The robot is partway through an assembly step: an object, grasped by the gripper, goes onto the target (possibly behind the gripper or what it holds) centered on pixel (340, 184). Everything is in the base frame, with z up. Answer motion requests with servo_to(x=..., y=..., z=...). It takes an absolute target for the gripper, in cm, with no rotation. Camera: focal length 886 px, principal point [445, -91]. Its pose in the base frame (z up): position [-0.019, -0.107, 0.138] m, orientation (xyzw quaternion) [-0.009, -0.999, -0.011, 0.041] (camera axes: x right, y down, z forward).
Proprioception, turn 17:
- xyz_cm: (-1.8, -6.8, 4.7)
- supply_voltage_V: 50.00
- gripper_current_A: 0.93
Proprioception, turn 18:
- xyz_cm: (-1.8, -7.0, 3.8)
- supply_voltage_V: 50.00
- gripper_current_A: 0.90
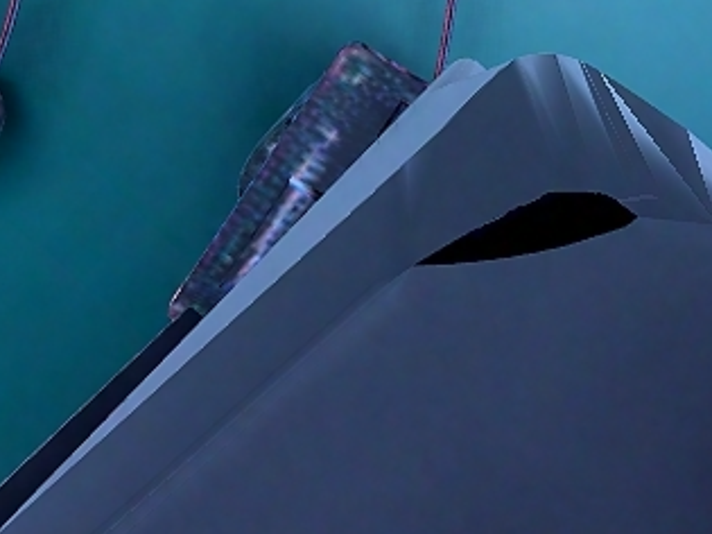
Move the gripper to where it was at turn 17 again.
servo_to(x=-1.8, y=-6.8, z=4.7)
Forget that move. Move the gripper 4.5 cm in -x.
servo_to(x=-6.3, y=-7.0, z=3.8)
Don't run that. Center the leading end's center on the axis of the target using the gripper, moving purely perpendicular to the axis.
servo_to(x=-1.0, y=-7.0, z=3.8)
